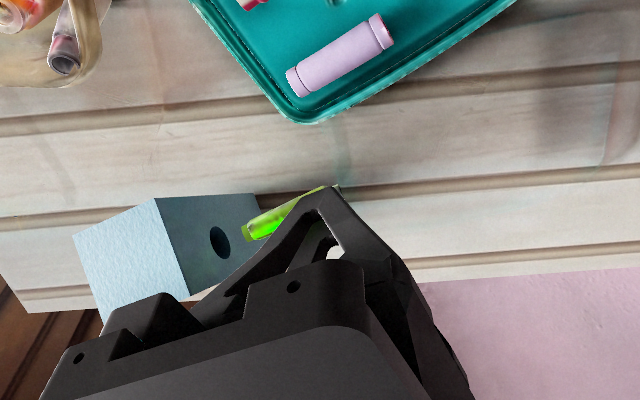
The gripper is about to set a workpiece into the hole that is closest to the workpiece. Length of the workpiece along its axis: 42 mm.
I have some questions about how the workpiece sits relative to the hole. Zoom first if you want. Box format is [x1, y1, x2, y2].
[180, 140, 340, 300]
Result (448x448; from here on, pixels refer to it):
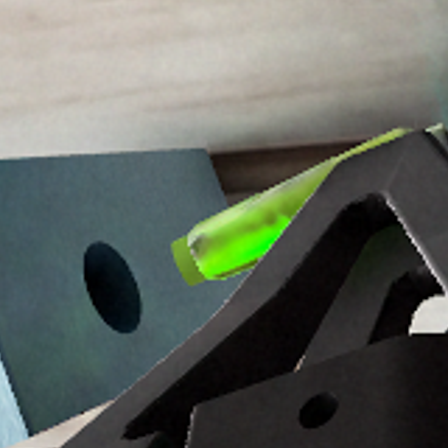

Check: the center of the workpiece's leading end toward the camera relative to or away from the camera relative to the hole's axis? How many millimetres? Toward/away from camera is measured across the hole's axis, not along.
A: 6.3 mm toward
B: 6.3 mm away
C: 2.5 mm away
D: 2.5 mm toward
A

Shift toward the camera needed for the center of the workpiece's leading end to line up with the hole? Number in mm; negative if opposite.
-6.3

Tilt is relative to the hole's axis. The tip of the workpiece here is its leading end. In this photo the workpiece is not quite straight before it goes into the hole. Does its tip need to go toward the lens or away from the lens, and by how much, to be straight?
Away from the lens, 10°
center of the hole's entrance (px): (113, 287)
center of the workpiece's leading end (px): (181, 264)

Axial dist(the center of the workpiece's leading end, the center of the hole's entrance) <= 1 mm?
no
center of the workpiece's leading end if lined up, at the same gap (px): (197, 253)
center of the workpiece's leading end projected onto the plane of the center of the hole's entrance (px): (95, 299)
